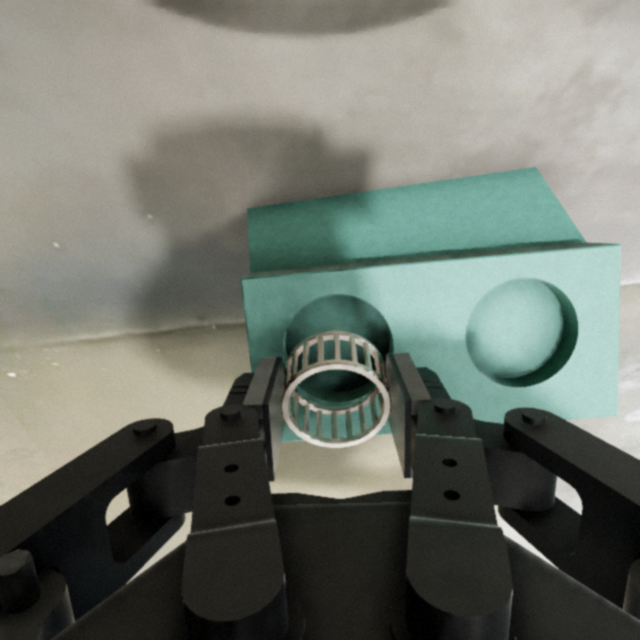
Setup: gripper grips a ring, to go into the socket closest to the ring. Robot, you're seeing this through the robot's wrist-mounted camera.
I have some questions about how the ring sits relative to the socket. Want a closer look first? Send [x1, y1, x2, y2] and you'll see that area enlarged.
[200, 230, 480, 510]
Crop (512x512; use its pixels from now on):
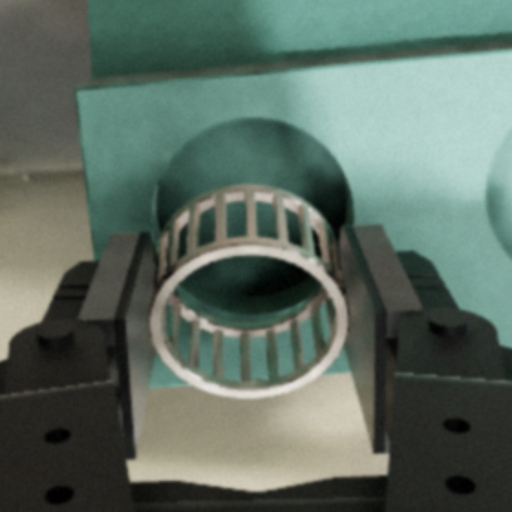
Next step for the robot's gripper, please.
Tilt the ring's back end 20° toward the top of the picture, pivoting on its leading end. Shift the ring 6.2 mm toward the top of the picture. Then slide it straight in.
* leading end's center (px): (246, 260)
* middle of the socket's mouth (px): (252, 218)
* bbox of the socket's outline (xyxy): [152, 118, 353, 313]
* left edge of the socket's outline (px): (151, 217)
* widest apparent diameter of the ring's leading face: 183 px
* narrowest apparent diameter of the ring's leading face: 147 px
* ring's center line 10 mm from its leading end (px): (247, 295)
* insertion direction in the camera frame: [0.01, -0.18, 0.98]
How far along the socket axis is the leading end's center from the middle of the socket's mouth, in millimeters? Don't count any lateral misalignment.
Hard to tell from nearly end-on: about 0 to 13 mm. A look from the side would settle it.
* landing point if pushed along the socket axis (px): (245, 249)
